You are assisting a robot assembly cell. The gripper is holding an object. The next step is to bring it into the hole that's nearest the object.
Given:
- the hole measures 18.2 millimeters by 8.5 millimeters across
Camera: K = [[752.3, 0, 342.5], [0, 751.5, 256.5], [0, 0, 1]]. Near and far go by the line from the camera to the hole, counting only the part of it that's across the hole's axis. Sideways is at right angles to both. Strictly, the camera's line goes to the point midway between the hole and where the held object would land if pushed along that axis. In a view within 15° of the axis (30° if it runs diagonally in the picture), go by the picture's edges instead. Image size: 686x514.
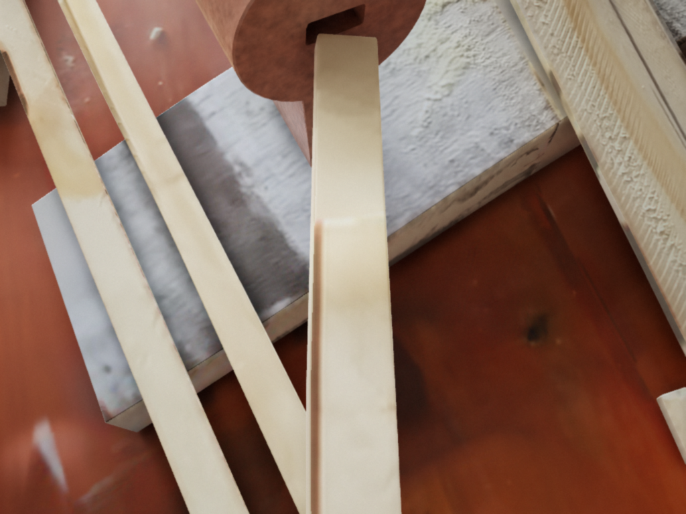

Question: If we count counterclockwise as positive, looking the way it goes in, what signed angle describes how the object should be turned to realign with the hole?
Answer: 6.1°

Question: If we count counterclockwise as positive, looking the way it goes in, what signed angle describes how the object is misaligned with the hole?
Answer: -6.1°

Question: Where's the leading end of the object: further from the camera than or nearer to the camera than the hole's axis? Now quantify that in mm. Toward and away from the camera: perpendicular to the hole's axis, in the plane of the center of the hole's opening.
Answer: 0.5 mm nearer

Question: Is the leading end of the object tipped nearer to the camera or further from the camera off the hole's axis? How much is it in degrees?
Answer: 12.3° further

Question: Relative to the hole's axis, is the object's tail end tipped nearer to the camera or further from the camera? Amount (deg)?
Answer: 12.3° nearer

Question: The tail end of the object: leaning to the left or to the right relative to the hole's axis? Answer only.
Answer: left

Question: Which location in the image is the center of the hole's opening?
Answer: [335, 24]

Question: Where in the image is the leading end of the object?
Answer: [345, 41]

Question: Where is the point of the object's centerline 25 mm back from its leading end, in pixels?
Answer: [347, 116]

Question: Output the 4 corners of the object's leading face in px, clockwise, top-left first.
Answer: [317, 30], [377, 36], [373, 52], [314, 46]

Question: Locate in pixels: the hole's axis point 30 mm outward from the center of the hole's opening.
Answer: [387, 104]

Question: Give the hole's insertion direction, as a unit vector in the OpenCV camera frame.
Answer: [-0.46, -0.81, 0.37]

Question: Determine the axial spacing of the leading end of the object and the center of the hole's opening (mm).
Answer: 6.7

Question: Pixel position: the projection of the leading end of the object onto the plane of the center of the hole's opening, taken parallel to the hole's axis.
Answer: [334, 24]
